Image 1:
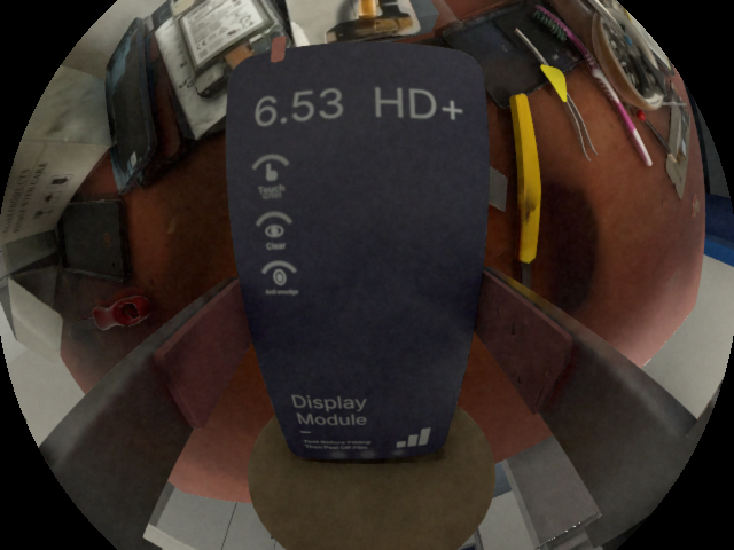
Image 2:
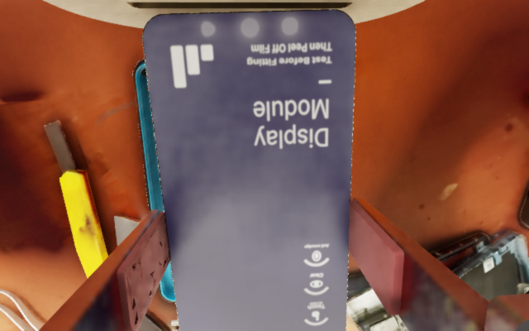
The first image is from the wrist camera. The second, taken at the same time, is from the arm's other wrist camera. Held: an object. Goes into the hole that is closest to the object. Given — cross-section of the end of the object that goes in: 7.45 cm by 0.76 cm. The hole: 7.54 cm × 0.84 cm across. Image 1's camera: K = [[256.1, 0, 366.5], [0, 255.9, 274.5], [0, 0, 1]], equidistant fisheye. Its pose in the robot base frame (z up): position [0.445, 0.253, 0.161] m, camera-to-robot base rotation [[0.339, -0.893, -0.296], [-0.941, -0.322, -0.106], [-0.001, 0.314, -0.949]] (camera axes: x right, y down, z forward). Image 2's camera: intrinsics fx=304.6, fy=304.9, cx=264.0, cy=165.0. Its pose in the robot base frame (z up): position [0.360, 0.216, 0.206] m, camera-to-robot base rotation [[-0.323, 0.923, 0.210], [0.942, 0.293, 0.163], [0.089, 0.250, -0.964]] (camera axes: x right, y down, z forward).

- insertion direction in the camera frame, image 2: [-0.02, -0.97, -0.25]
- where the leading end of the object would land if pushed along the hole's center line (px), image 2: (249, 6)
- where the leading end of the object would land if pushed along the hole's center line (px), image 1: (367, 456)
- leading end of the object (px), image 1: (367, 454)
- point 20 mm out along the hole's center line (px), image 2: (244, 66)
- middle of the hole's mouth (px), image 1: (372, 457)
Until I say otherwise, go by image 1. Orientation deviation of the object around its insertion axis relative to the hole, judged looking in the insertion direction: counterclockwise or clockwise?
counterclockwise
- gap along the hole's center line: 2.2 mm
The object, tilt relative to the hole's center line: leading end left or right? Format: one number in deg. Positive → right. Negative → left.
0.9
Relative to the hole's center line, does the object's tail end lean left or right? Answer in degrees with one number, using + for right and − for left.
-0.9
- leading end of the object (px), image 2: (249, 13)
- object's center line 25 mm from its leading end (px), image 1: (365, 425)
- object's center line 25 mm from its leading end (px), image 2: (253, 86)
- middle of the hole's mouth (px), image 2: (242, 5)
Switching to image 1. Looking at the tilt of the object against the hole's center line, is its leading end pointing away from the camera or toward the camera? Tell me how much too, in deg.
0.5° away
